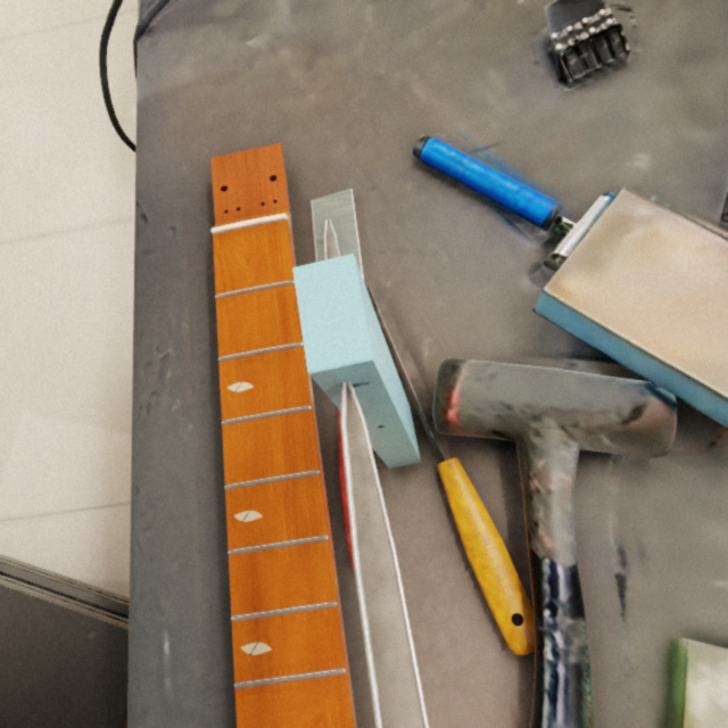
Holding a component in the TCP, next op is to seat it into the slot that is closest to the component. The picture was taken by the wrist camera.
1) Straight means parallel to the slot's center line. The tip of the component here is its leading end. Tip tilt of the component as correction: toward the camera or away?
As correction, the tip should be tilted 6° toward the camera.
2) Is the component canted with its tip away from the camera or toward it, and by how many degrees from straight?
Tip away from the camera, 6°
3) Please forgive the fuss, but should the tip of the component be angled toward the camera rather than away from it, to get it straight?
Yes
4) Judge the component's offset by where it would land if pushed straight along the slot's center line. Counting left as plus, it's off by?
2.0 mm
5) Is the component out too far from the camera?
No
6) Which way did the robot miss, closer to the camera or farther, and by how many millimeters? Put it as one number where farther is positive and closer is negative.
-5.1 mm
